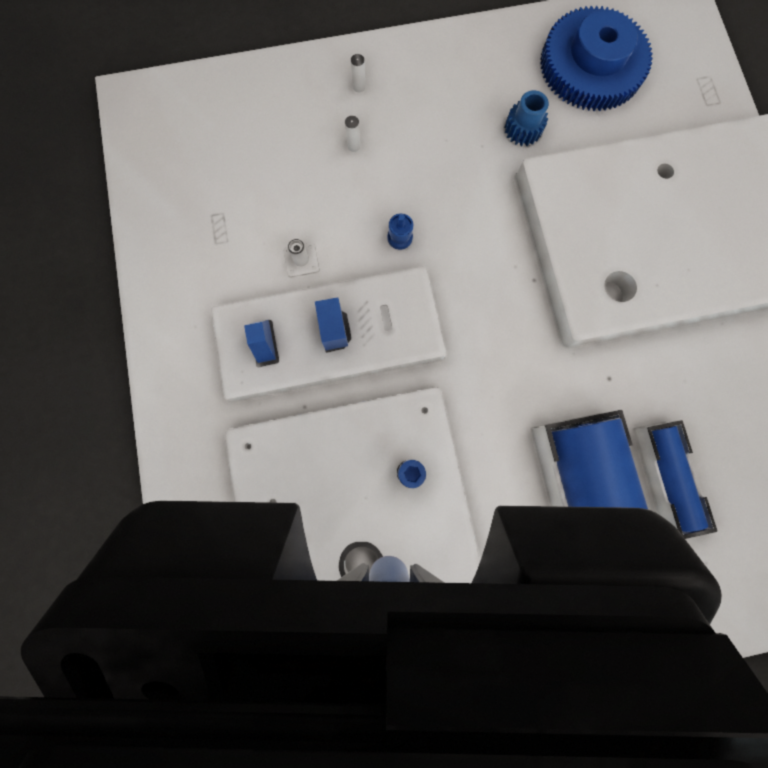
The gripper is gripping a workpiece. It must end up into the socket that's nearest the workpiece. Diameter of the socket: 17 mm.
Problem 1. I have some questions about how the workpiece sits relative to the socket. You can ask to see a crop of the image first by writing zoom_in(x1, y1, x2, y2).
zoom_in(300, 480, 440, 620)
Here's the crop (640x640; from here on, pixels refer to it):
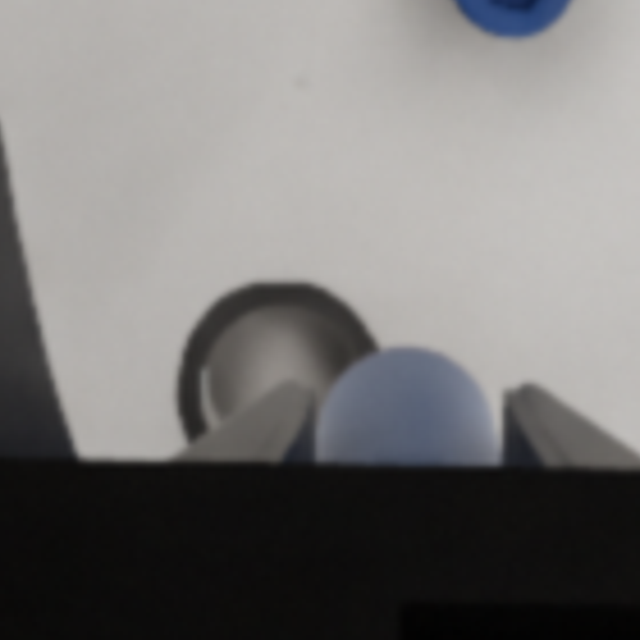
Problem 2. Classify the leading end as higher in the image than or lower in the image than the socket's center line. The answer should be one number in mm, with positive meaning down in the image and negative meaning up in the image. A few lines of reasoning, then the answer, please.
Leading end at [406, 439], socket at [282, 390]
Gap along the axis ≈ 33.0 mm
Pushed straight in, it lands at [400, 357]
Its miss has a component of 32.7 px up in the image
Scale that way ≈ 10.05 px/mm
Offset = 32.7 / 10.05 = 3.3 mm
Final answer: -3.3
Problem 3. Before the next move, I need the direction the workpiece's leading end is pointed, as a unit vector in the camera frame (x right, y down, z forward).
[0.00, 0.19, 0.98]
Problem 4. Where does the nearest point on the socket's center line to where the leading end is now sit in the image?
[266, 479]
